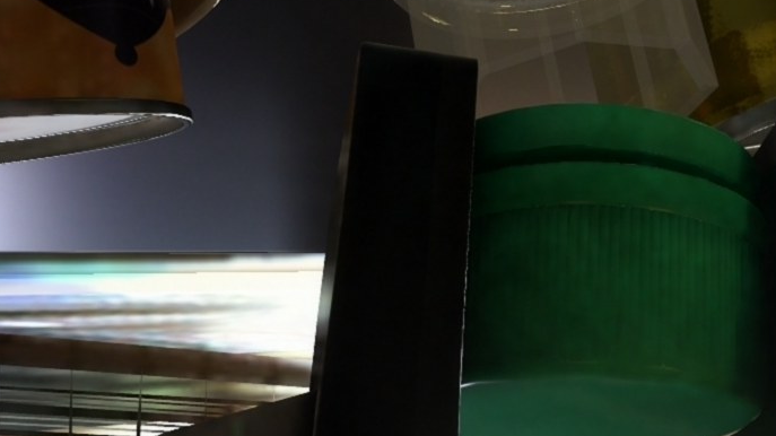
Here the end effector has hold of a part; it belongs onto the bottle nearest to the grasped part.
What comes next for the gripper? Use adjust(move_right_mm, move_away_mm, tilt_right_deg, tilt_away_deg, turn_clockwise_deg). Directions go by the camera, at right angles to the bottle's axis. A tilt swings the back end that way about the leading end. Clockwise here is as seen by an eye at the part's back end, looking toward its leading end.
adjust(0.1, -5.5, 12, 2, 0)

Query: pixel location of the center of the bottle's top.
[576, 106]

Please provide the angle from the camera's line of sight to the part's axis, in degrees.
66 degrees

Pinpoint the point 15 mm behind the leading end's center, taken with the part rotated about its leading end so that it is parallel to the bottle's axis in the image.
[633, 371]

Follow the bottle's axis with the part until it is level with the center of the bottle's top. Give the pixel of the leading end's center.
[582, 138]
